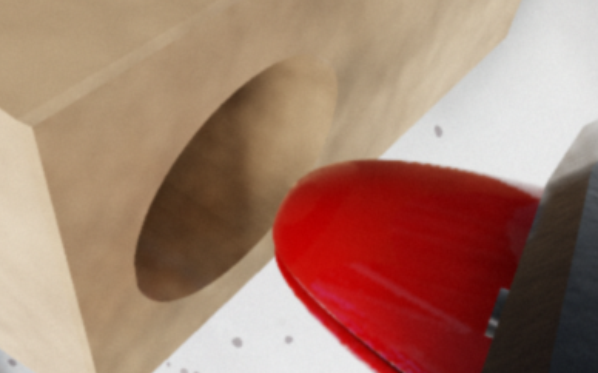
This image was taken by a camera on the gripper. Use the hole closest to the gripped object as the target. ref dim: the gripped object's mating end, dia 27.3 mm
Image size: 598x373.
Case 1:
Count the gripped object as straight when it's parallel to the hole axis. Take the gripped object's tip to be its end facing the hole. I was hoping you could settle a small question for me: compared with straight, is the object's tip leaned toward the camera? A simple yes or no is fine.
No
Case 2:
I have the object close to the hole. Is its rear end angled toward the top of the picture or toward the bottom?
Top
